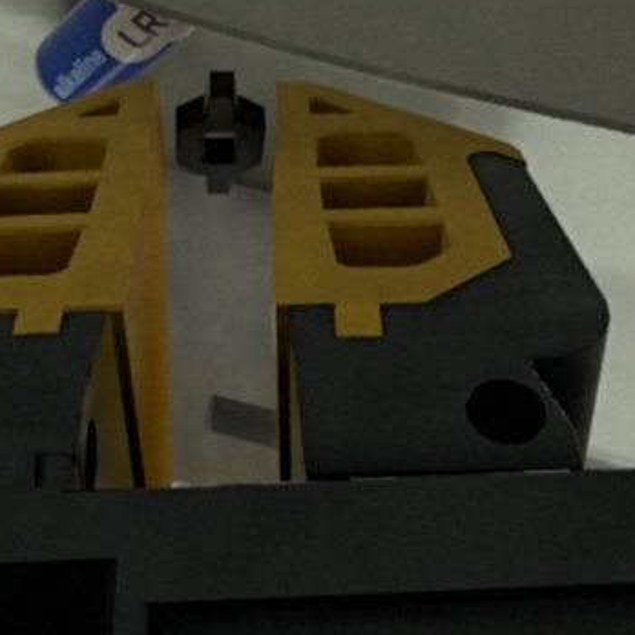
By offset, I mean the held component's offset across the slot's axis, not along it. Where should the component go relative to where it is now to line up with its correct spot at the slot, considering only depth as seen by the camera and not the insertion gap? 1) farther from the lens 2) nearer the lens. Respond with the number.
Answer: 2
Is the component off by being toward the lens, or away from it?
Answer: Away from the lens, 19.3 mm.
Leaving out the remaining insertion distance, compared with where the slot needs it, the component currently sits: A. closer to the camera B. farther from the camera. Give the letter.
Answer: B
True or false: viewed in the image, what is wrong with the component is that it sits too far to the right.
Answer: False
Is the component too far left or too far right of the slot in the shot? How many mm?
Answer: Left, 6.9 mm
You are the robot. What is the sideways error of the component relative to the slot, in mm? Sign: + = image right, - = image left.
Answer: -6.9 mm
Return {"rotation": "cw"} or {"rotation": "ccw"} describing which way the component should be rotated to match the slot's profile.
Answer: {"rotation": "cw"}
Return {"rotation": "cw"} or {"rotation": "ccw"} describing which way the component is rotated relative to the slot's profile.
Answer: {"rotation": "ccw"}
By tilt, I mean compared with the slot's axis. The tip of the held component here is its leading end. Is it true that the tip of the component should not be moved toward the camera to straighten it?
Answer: No
